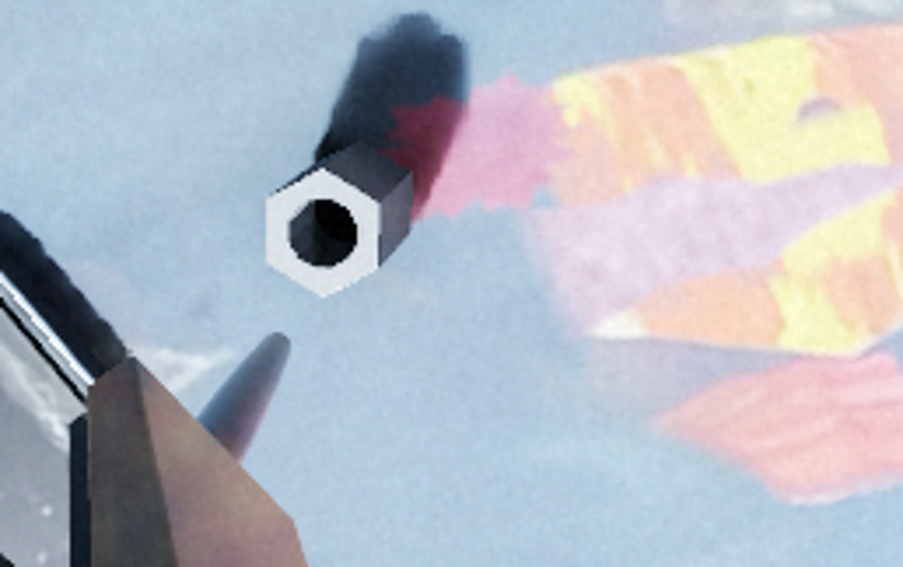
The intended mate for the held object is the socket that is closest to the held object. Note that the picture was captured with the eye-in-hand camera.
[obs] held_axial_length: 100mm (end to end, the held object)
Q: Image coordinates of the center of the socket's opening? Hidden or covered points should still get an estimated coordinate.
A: (322, 233)
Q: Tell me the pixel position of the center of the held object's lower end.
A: (276, 347)
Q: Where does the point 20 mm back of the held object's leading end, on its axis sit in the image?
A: (249, 389)
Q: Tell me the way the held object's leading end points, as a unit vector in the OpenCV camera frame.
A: [-0.02, -0.06, 1.00]
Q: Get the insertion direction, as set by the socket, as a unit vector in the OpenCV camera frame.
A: [0.10, -0.11, 0.99]
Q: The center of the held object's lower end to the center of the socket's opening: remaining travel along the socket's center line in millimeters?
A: 23.4 mm
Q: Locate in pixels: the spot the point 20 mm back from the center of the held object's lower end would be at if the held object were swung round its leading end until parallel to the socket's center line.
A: (227, 398)
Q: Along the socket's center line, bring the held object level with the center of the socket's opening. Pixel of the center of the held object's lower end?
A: (323, 297)
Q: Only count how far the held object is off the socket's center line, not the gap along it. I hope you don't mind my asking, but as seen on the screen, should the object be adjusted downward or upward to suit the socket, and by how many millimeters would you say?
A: Upward, 8.4 mm
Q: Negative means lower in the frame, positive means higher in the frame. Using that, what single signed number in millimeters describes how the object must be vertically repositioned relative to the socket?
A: +8.4 mm
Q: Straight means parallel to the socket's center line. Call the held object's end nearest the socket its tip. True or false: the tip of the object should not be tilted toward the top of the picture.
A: False
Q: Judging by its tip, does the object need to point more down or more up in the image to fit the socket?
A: up
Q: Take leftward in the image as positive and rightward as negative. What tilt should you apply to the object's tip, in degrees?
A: -6.9°
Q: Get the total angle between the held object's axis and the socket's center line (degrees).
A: 7.5
